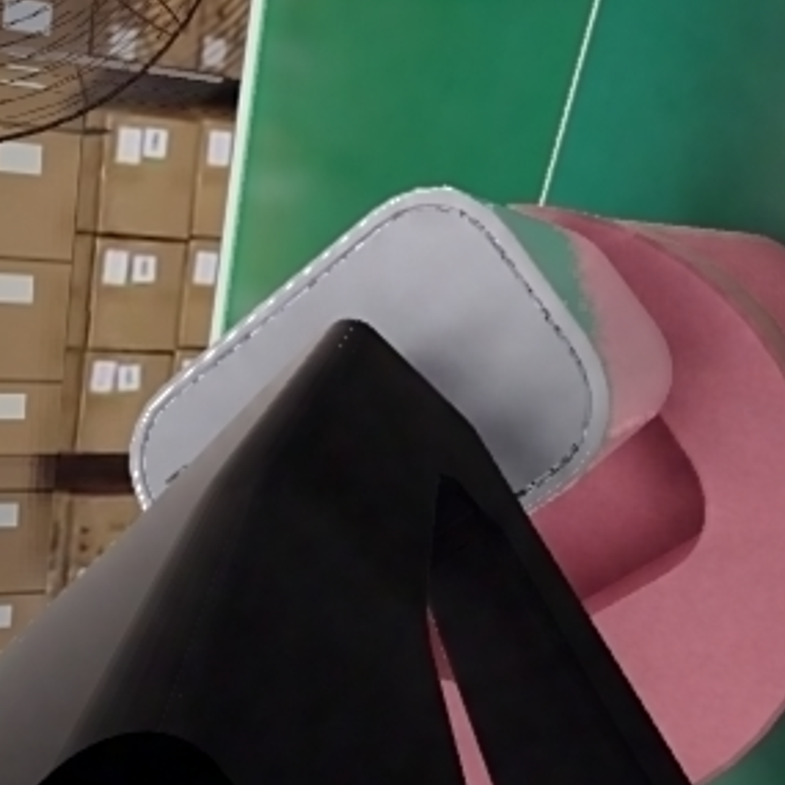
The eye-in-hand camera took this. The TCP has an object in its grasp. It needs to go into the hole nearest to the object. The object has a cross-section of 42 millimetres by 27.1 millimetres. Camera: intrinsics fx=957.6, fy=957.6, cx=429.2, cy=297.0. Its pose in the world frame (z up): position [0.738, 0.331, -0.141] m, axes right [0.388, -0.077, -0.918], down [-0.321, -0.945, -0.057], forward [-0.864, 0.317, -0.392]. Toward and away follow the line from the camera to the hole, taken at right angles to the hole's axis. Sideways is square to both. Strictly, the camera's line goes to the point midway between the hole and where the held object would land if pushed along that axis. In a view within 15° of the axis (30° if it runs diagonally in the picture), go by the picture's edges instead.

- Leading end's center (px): (493,391)
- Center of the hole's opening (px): (503,510)
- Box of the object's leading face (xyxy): [336, 228, 673, 549]
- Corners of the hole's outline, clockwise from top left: (309,492), (581,299), (740,532), (431,706)
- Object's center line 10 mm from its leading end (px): (468,398)
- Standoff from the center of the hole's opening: 3.5 mm
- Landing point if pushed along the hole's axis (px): (503,388)
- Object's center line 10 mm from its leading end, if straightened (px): (463,400)

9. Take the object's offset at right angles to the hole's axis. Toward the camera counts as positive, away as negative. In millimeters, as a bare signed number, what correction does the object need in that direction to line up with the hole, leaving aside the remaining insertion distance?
-7.0

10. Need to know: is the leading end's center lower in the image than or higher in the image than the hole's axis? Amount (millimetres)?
13.8 mm higher

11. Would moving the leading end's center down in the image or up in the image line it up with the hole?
Down

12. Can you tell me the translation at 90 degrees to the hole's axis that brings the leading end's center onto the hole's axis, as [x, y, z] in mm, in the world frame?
[-5.2, -14.6, -1.0]

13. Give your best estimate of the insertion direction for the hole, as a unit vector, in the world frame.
[-0.62, 0.27, -0.74]

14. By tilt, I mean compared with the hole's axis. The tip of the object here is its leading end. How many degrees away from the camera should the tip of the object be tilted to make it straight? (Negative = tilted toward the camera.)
-4°

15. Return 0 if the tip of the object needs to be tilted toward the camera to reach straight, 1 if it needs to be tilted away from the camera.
0

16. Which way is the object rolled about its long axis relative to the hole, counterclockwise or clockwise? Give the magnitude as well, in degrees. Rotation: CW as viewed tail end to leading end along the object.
2° counterclockwise

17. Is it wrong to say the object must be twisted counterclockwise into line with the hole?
Yes

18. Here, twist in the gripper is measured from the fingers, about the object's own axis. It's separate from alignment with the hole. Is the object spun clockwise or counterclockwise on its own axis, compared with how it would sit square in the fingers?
Counterclockwise
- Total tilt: 4°
